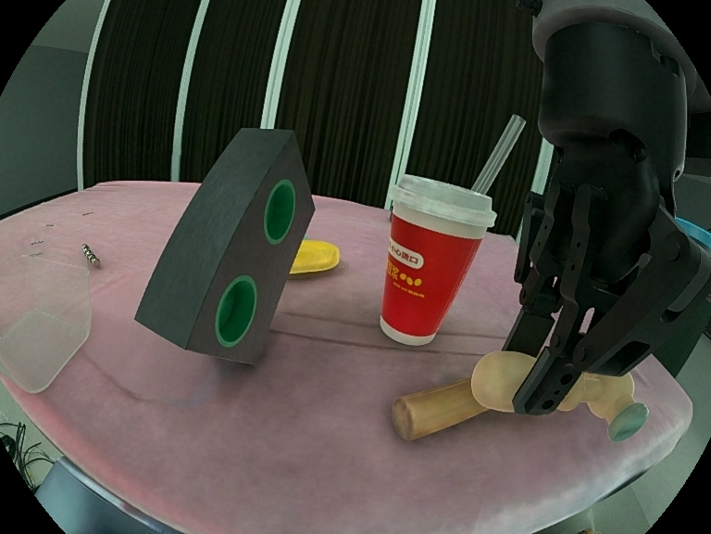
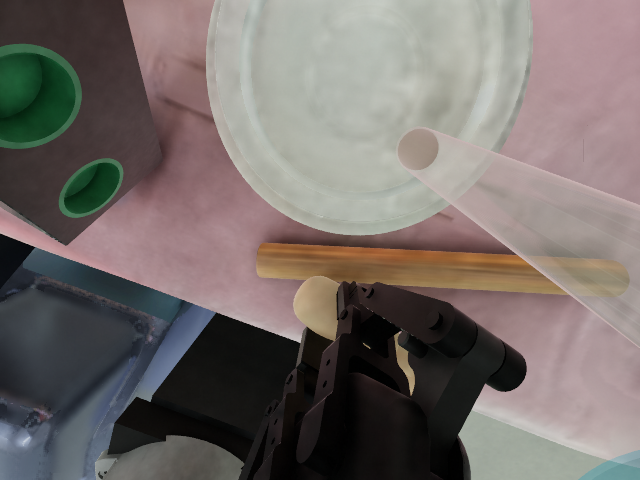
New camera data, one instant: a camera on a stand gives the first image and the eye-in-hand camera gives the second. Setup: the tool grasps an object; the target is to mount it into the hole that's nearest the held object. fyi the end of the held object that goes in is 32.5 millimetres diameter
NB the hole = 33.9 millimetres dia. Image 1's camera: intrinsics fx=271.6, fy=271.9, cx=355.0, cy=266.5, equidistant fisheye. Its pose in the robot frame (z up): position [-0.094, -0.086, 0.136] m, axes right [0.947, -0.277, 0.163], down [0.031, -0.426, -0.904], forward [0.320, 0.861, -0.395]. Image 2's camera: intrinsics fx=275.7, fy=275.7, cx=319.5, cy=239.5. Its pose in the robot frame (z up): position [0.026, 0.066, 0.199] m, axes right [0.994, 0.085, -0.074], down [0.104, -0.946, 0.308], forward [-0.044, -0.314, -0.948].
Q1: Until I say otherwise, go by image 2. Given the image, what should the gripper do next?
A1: Shift the object 1.40 cm down in the image and 0.21 cm towards the camera. Then guide it straight in.
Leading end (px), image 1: (475, 376)
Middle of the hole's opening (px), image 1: (238, 311)
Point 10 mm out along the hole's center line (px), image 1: (253, 317)
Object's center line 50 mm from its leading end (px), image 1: (548, 386)
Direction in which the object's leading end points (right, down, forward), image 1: [-0.96, -0.23, 0.15]
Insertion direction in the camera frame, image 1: [-0.96, -0.24, 0.14]
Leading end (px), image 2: (299, 289)
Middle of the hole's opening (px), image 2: (94, 188)
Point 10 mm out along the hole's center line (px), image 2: (110, 198)
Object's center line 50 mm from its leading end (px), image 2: (363, 330)
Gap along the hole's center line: 12.86 cm
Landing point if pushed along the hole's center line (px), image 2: (113, 170)
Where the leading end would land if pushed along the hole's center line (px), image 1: (249, 315)
